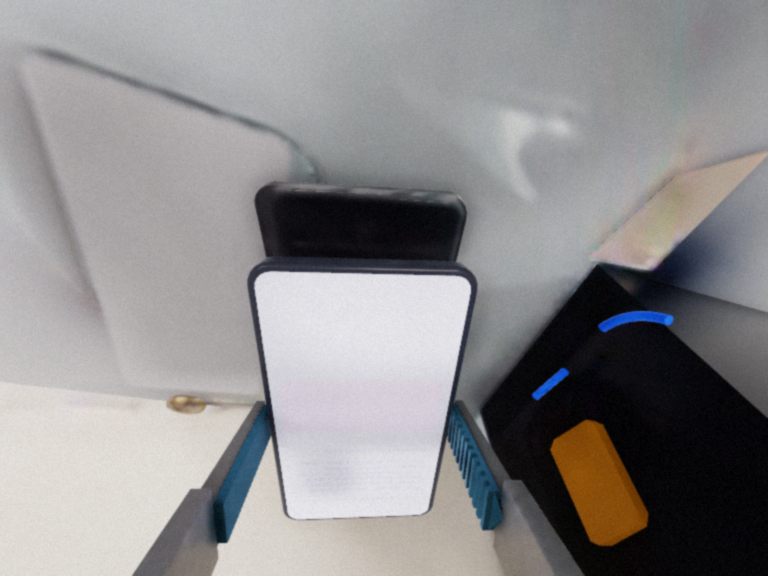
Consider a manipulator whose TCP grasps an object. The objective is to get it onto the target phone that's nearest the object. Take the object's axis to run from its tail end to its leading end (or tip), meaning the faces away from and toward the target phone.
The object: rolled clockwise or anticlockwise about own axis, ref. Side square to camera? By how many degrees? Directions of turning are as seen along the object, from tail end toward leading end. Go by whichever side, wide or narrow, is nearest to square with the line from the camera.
Clockwise, 1°

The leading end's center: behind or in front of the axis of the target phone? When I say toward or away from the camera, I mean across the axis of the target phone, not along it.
Behind

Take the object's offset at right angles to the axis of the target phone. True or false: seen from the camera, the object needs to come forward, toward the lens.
True

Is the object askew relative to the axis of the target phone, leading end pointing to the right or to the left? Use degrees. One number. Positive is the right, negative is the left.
0

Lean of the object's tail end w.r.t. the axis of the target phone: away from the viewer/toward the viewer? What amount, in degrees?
Toward, 12°

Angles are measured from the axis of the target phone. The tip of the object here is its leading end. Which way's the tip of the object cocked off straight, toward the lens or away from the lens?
Away

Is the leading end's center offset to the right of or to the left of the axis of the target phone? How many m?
Right, 0.0001 m

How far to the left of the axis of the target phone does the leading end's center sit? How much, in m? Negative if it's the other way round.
-0.0001

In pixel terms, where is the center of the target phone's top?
(362, 350)

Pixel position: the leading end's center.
(361, 409)

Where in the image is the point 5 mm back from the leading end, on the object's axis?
(361, 418)

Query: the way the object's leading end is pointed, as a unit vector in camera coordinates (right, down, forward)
[-0.06, -0.44, 0.90]

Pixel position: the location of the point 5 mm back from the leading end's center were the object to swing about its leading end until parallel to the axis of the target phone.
(361, 419)

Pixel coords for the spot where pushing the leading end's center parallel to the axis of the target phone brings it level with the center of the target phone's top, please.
(362, 355)
